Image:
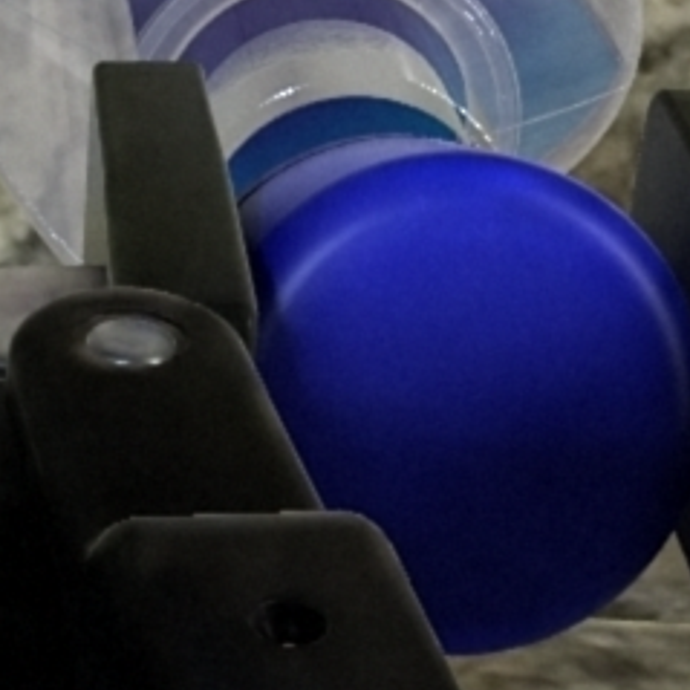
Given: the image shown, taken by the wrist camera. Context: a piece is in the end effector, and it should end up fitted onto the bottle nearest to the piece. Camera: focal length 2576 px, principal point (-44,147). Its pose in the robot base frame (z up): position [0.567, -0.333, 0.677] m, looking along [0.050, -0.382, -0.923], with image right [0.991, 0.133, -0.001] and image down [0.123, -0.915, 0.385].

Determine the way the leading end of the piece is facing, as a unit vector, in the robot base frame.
[0.03, -0.35, -0.94]

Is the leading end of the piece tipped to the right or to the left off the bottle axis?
left

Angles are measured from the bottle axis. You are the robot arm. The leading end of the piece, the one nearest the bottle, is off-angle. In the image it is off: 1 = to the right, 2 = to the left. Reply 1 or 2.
2

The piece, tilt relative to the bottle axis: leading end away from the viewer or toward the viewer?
away

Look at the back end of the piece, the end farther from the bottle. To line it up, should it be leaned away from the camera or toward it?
Away

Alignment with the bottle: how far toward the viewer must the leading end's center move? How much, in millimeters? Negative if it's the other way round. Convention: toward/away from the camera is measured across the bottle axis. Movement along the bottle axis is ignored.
0.5

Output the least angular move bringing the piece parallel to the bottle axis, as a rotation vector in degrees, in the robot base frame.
[21, 2, 0]
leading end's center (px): (391,363)
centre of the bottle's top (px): (348,232)
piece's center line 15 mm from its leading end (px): (435,392)
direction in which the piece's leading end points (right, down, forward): [-0.01, -0.03, 1.00]
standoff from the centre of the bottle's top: 19.8 mm
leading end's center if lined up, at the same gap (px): (390,356)
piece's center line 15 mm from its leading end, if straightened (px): (428,476)
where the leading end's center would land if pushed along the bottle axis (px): (349,239)
